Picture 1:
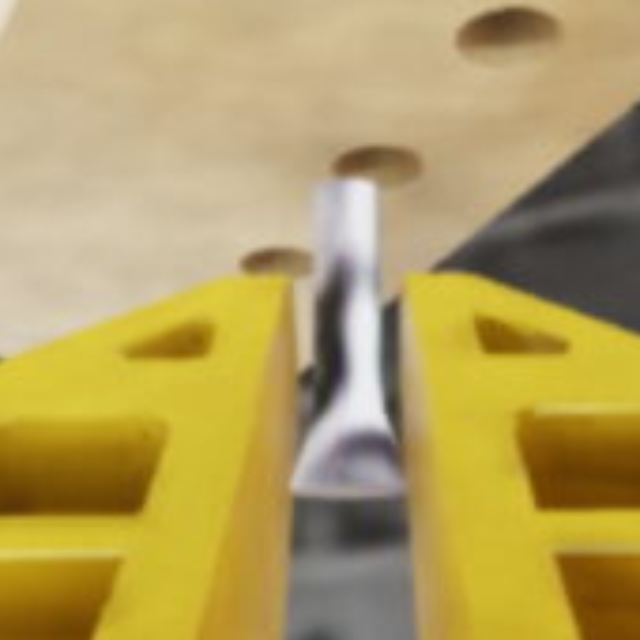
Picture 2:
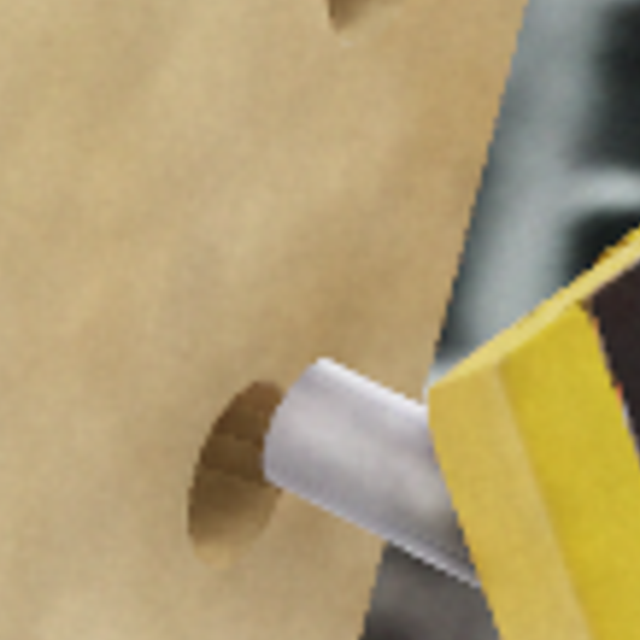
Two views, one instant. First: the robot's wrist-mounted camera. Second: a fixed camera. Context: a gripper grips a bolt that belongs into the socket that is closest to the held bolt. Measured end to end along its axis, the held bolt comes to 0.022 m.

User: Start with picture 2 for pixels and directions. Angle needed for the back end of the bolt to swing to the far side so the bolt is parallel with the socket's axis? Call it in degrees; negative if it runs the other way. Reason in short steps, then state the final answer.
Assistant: If it were straight, the bolt would be seen about 63° from end-on
It's seen about 67° from end-on
Its back end leans 67 - 63 = 4° to the far side, so its leading end points to the near side
So: -4

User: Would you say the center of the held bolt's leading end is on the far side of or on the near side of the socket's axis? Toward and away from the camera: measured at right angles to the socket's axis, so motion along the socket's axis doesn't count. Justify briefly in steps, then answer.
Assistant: Picture 2: leading end at (300, 421), socket at (241, 475)
Picture 1: leading end at (345, 189), socket at (378, 168)
Let g be the gap along the axis, d the offset away from picture 2's camera, and s the offset downward in picture 2
s ≈ -2.7 mm
In picture 2 it looks 1.5 mm out along the axis: 0.89 g + 0.46 d = 1.5
In picture 1 it looks -2.6 mm across the axis (right is positive): 0.81 d - 0.59 s = -2.6
Solving: g = 4.4 mm, d = -5.2 mm
So: near side

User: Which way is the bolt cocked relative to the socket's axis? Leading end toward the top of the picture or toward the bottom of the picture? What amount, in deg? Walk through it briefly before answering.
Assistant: Leading end at (300, 421)
10 mm back along its center line: (516, 528)
If it were straight, that would be at (521, 496)
The difference has a component of 32.3 px toward the bottom of the picture
At about 26.33 px/mm, that's 32.3 / 26.33 = 1.2 mm
Its back end leans asin(1.2 / 10) = 7° that way, so its leading end points toward the top of the picture
So: up, 7 degrees

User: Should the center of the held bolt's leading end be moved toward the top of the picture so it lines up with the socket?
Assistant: no
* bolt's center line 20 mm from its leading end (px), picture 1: (348, 461)
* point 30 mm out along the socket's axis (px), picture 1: (393, 555)
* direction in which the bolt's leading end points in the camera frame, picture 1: [-0.01, -0.89, 0.45]
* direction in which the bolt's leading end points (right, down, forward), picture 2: [-0.84, -0.39, 0.38]
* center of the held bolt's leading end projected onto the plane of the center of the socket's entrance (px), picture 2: (205, 389)
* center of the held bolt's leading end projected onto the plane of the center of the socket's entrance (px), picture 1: (344, 139)

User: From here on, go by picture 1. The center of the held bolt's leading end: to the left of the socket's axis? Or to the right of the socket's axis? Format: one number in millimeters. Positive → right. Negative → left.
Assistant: -2.7

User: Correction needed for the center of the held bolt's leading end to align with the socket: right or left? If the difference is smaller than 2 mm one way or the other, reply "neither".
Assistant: right
